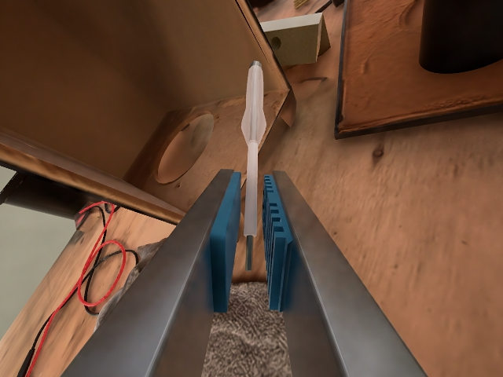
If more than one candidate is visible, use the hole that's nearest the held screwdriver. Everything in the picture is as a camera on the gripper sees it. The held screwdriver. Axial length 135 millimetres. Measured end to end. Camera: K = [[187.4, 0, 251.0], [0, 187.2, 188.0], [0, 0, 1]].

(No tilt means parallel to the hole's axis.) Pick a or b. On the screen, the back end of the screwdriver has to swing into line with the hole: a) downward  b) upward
b

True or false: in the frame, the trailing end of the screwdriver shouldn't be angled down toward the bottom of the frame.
True

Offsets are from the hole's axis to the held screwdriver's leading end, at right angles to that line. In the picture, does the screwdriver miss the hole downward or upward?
It misses upward in the picture.

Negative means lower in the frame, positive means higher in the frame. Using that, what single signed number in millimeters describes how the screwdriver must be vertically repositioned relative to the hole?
-9 mm

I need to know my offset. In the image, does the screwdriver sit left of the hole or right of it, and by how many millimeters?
Right of it, 4 mm

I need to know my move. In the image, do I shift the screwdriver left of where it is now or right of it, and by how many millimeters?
Left of it, 4 mm

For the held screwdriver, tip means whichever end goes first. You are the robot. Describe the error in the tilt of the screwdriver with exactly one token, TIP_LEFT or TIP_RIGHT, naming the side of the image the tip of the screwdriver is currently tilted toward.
TIP_LEFT

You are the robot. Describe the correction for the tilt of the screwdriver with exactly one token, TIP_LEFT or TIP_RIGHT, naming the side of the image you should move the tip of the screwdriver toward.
TIP_RIGHT

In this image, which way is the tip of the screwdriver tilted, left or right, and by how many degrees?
Left, 15 degrees
